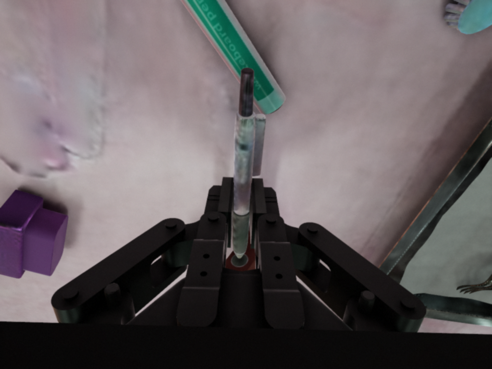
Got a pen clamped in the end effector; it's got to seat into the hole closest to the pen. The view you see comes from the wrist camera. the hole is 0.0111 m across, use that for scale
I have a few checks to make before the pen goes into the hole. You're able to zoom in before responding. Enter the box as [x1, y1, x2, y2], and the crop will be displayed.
[200, 190, 300, 290]
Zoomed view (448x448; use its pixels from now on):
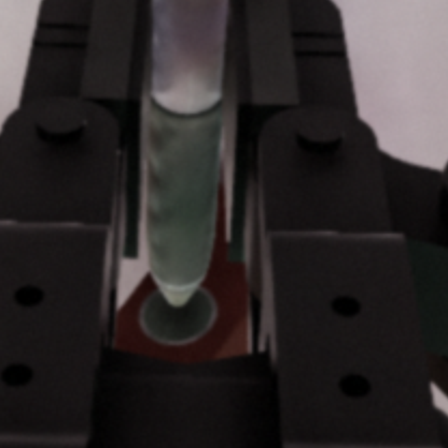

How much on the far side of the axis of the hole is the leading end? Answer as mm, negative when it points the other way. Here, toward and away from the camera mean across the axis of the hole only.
-0.7

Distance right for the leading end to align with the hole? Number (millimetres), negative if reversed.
-0.4

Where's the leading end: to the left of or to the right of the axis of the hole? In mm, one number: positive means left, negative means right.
-0.4

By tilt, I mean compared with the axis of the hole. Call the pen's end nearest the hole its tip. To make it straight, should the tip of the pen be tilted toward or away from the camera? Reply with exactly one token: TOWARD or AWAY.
TOWARD

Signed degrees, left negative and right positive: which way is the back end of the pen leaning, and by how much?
+7°

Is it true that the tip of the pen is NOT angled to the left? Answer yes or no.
no
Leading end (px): (177, 298)
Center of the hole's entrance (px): (177, 313)
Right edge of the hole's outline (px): (211, 305)
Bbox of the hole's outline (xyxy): [144, 285, 211, 341]
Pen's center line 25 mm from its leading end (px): (180, 207)
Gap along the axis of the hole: 4.3 mm
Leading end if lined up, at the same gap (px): (174, 296)
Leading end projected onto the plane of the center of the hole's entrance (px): (180, 315)
